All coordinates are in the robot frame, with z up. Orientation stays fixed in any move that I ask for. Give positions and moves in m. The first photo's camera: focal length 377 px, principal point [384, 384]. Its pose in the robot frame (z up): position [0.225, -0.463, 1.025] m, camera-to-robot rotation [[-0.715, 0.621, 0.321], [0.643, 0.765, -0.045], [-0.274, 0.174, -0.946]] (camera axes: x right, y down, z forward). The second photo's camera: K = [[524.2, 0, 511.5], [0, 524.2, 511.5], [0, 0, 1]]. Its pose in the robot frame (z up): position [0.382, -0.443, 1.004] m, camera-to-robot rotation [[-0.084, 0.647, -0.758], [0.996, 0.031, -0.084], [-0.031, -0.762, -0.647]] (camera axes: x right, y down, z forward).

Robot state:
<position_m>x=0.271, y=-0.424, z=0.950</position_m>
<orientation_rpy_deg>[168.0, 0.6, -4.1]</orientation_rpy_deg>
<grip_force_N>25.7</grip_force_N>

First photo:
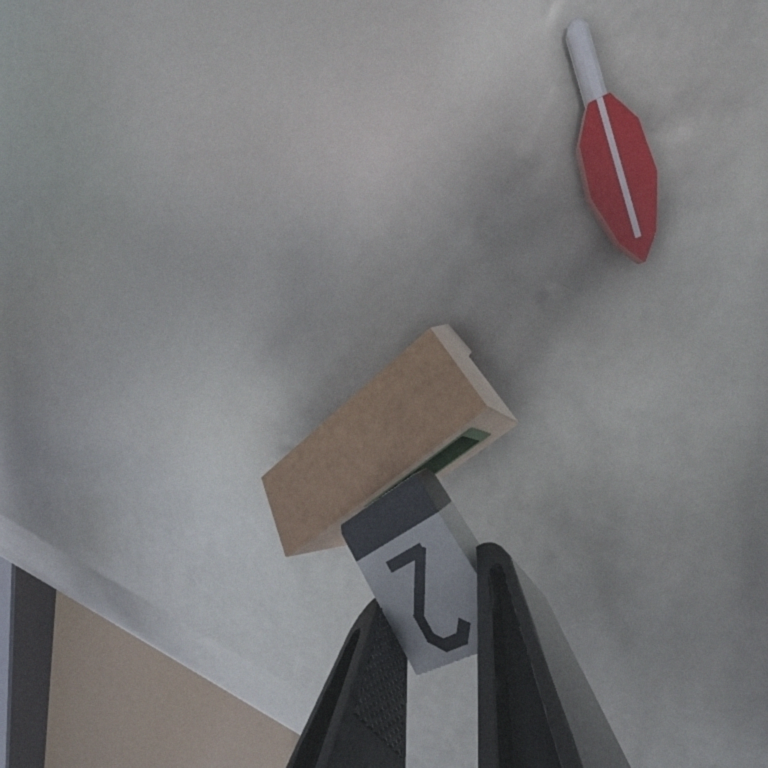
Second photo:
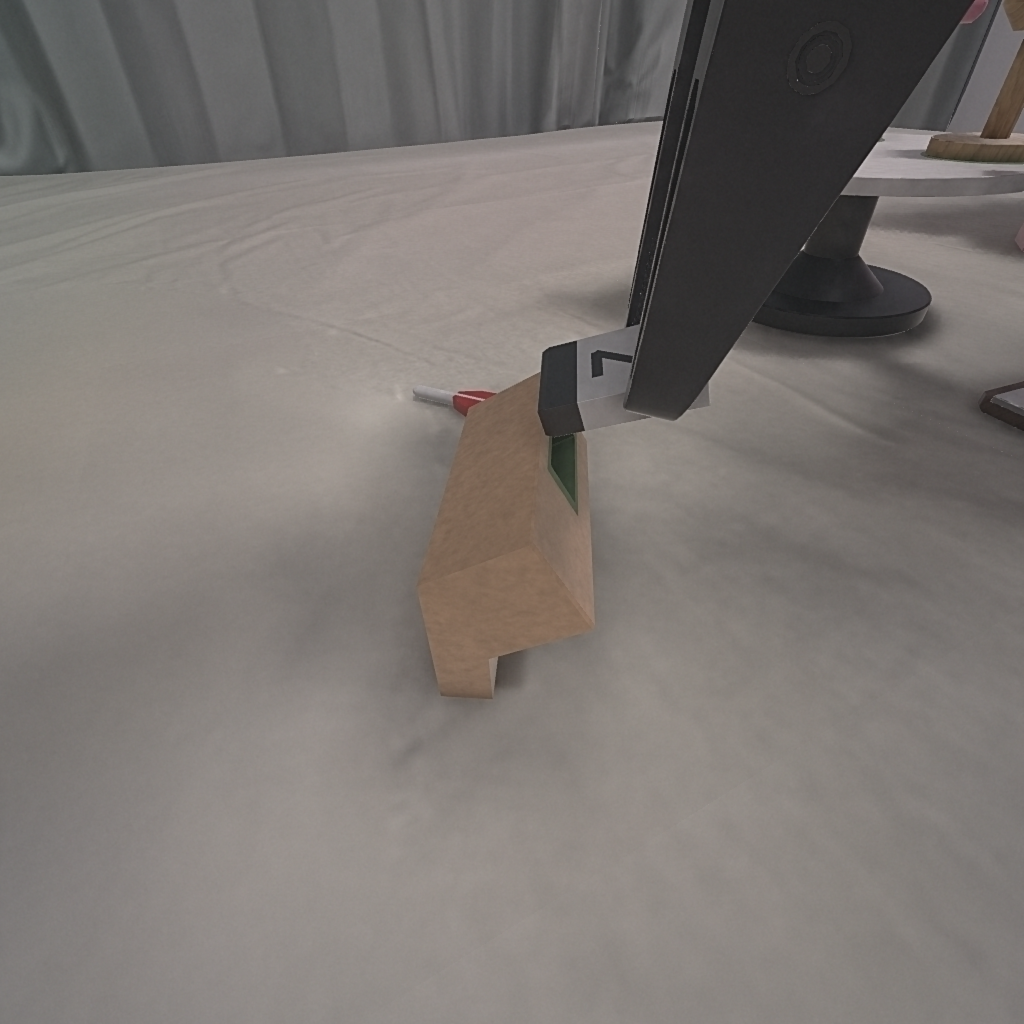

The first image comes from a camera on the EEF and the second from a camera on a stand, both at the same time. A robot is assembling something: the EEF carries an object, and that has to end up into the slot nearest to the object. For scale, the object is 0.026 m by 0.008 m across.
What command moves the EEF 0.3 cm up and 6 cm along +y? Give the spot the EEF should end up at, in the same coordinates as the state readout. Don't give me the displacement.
x=0.271, y=-0.364, z=0.953
